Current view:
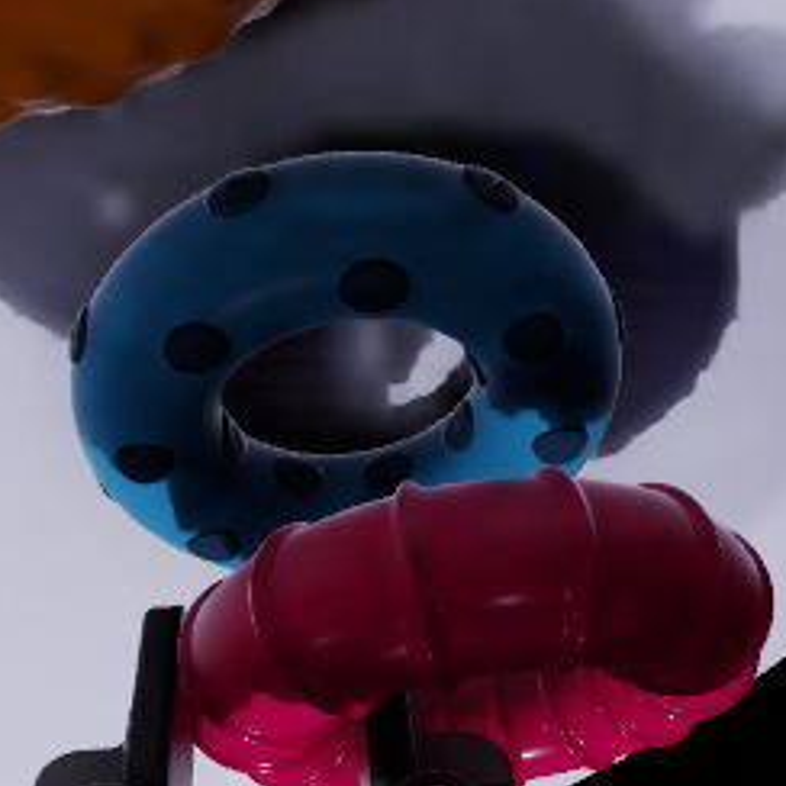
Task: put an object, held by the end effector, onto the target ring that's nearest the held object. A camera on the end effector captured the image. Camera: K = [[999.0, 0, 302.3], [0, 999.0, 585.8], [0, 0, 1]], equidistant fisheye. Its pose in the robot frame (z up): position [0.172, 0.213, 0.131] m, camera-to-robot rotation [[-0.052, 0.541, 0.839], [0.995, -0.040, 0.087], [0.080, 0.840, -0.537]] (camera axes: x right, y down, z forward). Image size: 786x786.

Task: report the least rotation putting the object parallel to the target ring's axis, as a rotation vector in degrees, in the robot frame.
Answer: [0, -8, 0]
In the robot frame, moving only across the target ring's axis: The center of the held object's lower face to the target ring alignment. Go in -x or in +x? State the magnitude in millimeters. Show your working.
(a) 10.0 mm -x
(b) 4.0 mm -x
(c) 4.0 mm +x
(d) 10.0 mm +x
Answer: Move right ≈ -13.2 mm, along [-0.24, 0.97, 0.00]
Move away from the camera ≈ -13.6 mm, along [0.97, 0.24, 0.00]
x: -13.2 × -0.24 + -13.6 × 0.97 = -10.0 mm
Answer: a
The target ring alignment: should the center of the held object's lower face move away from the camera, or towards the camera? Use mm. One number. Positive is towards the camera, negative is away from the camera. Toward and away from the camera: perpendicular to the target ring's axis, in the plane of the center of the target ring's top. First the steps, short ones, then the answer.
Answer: Leading end at [464, 587], target ring at [359, 457]
Gap along the axis ≈ 19.6 mm
Pushed straight on, it lands at [445, 492]
Its miss has a component of 49.6 px away from the camera
Scale that way ≈ 3.65 px/mm
Offset = 49.6 / 3.65 = 13.6 mm
Answer: 13.6
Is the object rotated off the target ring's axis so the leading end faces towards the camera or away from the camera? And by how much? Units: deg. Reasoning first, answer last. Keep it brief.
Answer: If it were straight, the object would be seen about 59° from end-on
It's seen about 67° from end-on
Its rear end leans 67 - 59 = 8° away from the camera, so its leading end points towards the camera
Answer: 8° towards
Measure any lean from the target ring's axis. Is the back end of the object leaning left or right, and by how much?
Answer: Left, 2°
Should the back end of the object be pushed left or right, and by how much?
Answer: Right, 2°
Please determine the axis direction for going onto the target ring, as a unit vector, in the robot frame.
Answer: [0.00, 0.00, -1.00]
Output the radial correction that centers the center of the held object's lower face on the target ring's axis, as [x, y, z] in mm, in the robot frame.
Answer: [-10.0, -16.0, 0.0]
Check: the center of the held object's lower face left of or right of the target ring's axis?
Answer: Right
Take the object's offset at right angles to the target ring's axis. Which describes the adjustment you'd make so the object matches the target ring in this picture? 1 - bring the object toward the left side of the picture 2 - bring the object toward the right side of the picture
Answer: 1
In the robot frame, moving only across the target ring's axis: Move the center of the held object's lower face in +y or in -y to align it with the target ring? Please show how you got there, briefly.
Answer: Move right ≈ -13.2 mm, along [-0.24, 0.97, 0.00]
Move away from the camera ≈ -13.6 mm, along [0.97, 0.24, 0.00]
y: -13.2 × 0.97 + -13.6 × 0.24 = -16.1 mm
Answer: -y
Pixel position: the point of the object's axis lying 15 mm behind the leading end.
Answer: [477, 673]
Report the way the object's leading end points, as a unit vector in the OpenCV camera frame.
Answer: [-0.08, -0.91, 0.41]
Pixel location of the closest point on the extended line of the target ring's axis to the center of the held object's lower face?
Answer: [374, 555]
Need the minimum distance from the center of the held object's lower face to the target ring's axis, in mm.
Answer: 18.9
